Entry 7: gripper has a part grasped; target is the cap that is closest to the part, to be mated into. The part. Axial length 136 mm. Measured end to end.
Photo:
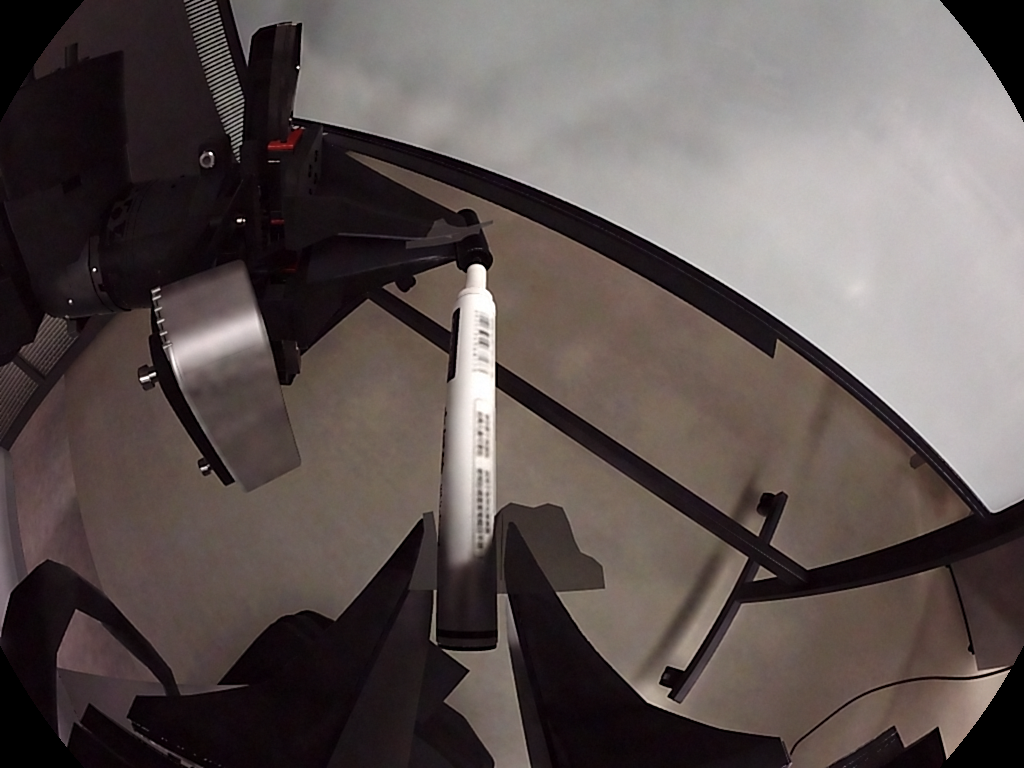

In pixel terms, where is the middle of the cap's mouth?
(476, 262)
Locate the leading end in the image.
(477, 257)
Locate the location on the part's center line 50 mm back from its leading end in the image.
(471, 360)
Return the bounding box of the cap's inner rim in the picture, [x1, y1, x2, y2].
[462, 250, 490, 273]
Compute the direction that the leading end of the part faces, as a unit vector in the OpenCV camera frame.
[-0.02, -0.86, 0.51]
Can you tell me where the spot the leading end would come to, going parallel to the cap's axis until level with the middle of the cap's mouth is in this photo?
(476, 253)
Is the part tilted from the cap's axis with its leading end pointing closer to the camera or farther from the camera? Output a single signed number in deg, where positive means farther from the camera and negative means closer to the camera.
-3
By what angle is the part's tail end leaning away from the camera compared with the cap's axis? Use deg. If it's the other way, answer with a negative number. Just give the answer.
3
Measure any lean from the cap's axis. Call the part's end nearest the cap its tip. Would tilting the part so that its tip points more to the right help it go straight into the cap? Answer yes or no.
no
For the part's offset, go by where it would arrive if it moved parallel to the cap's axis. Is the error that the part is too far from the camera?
No
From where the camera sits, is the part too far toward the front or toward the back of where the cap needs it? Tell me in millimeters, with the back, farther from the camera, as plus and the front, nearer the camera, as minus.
-4 mm
